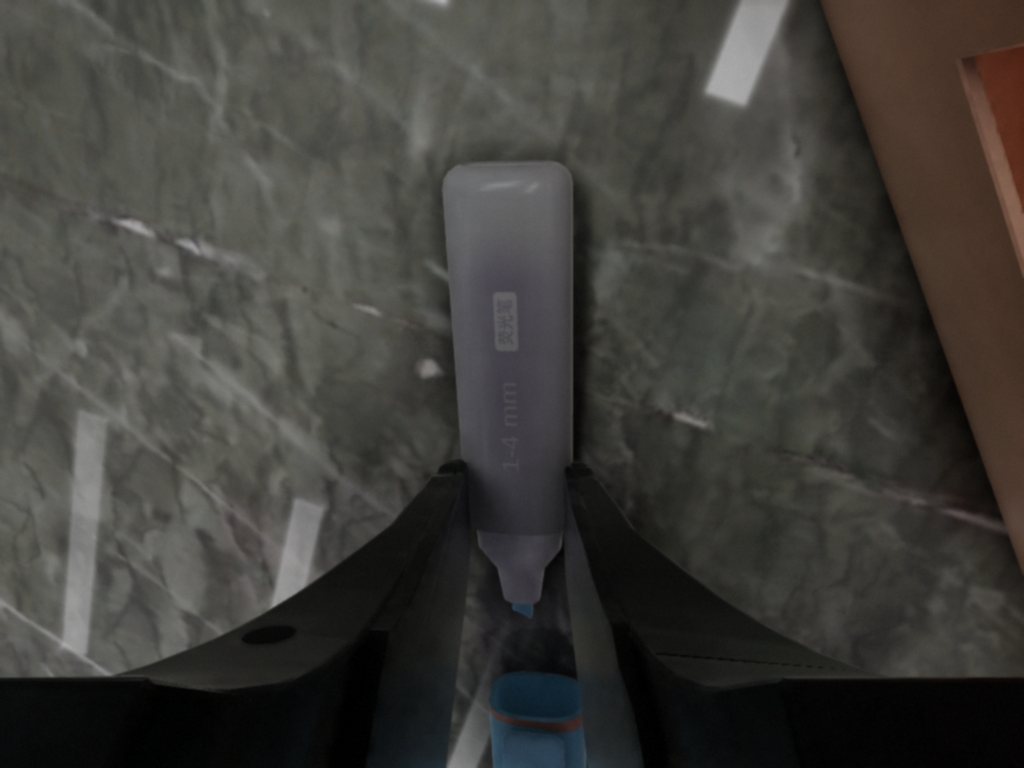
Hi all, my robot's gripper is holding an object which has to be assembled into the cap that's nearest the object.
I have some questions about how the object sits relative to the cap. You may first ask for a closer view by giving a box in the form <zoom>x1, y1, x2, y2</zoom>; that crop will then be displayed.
<zoom>390, 468, 690, 768</zoom>
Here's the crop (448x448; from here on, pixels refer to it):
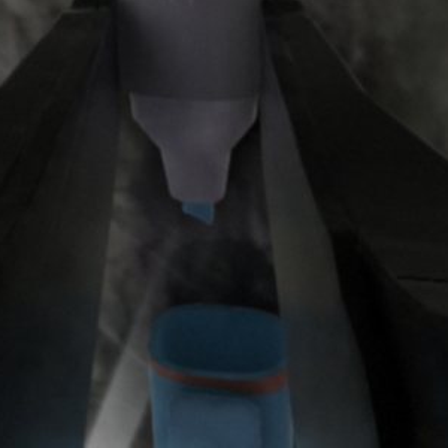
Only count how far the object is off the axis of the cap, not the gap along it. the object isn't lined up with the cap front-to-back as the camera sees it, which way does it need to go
forward, toward the camera
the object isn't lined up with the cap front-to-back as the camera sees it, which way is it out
back, away from the camera
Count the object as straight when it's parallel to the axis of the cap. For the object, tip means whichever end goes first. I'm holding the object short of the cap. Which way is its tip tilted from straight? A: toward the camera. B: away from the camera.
B
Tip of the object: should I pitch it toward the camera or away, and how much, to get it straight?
Toward, 3°
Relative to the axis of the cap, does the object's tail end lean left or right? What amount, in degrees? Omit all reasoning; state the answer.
0°
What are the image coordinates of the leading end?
[204, 220]
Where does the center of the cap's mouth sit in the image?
[220, 339]
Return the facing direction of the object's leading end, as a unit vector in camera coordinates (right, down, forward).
[0.03, 0.92, 0.39]
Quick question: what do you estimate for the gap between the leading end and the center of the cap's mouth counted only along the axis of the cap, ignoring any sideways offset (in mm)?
20.8
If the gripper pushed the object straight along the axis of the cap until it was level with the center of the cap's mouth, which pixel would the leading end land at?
[208, 325]
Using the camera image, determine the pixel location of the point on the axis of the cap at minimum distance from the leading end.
[217, 233]
